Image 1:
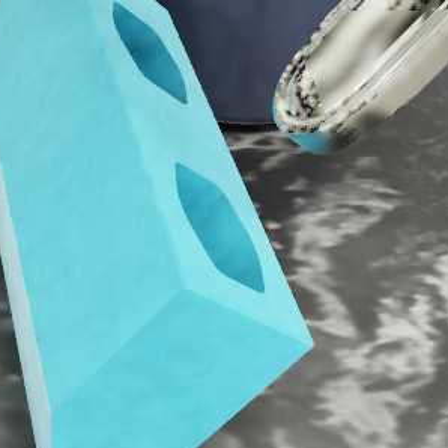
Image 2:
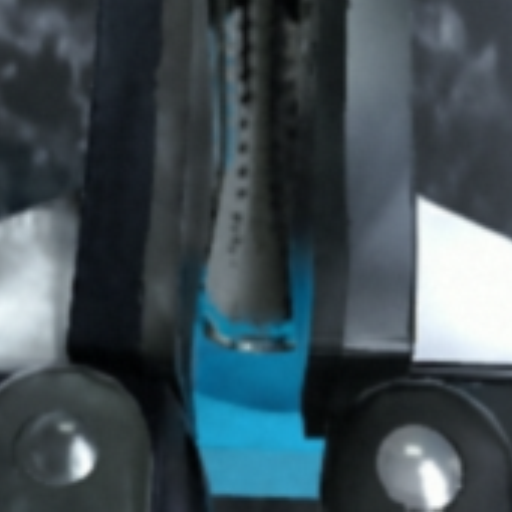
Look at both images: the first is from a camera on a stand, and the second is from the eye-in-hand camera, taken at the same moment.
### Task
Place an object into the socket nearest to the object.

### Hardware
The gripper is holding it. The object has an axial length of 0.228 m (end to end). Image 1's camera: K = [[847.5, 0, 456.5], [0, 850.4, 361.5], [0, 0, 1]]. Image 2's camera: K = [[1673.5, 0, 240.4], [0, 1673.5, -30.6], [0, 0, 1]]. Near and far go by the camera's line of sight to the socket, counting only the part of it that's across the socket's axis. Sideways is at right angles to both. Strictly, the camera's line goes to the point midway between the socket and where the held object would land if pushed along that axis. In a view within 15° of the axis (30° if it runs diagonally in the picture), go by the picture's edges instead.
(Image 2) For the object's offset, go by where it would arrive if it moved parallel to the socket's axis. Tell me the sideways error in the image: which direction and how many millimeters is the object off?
Left, 2.6 mm
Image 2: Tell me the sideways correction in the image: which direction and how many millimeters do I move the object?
Right, 2.6 mm
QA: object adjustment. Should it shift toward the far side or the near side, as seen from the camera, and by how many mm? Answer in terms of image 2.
Far side, 1.5 mm
